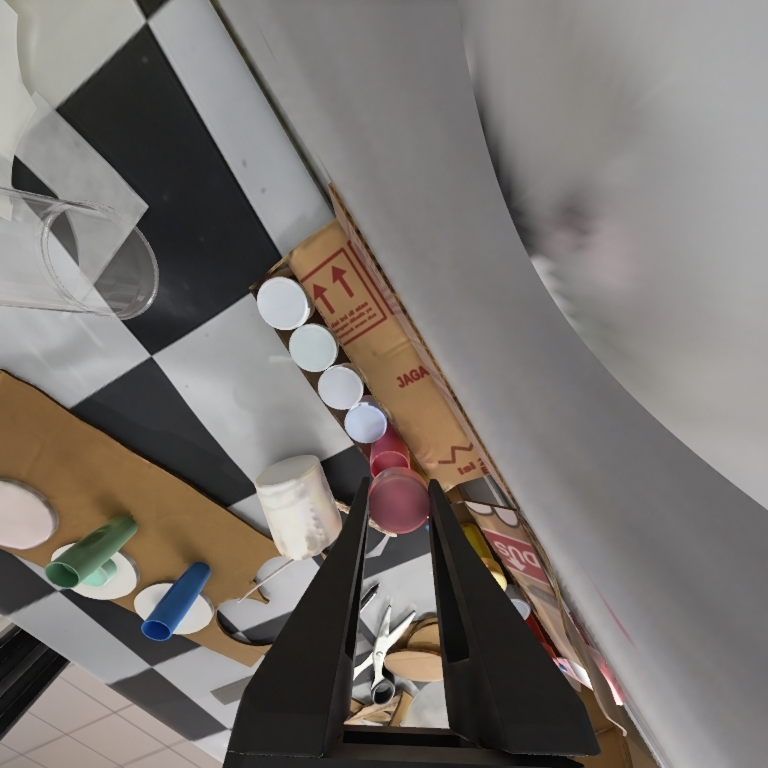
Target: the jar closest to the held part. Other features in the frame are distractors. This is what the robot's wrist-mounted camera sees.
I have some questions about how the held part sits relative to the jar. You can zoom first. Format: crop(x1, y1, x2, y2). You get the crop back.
crop(340, 400, 470, 530)
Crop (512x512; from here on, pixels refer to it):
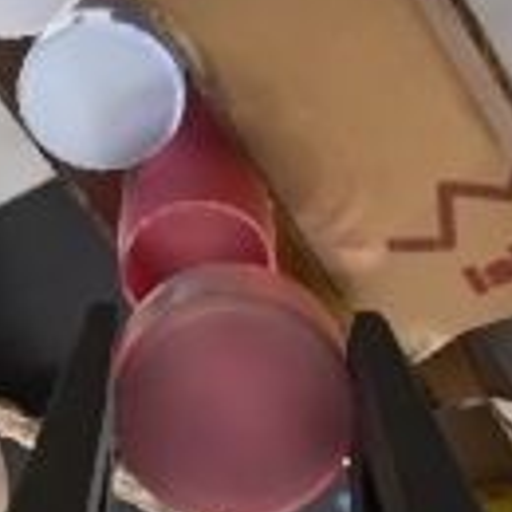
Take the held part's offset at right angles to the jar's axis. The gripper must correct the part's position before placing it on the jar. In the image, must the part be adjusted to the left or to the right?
To the left
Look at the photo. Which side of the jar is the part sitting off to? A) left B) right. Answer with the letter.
B
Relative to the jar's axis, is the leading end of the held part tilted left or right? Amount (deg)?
0°
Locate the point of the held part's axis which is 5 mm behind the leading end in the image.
(232, 394)
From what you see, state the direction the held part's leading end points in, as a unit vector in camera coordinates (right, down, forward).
[0.02, -0.09, 1.00]
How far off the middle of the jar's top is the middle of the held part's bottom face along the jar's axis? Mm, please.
28 mm
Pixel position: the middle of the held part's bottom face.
(230, 373)
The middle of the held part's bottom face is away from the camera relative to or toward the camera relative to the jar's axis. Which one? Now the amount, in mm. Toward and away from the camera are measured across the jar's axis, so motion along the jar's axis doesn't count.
toward, 4 mm
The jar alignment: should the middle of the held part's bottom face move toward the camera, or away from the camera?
away
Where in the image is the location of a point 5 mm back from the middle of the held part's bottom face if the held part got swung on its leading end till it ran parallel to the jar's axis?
(232, 401)
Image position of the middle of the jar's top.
(197, 270)
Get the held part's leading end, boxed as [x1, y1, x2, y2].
[114, 261, 347, 483]
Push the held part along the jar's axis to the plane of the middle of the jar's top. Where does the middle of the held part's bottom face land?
(220, 248)
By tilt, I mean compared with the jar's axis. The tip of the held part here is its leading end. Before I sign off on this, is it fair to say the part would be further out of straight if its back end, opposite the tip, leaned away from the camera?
No
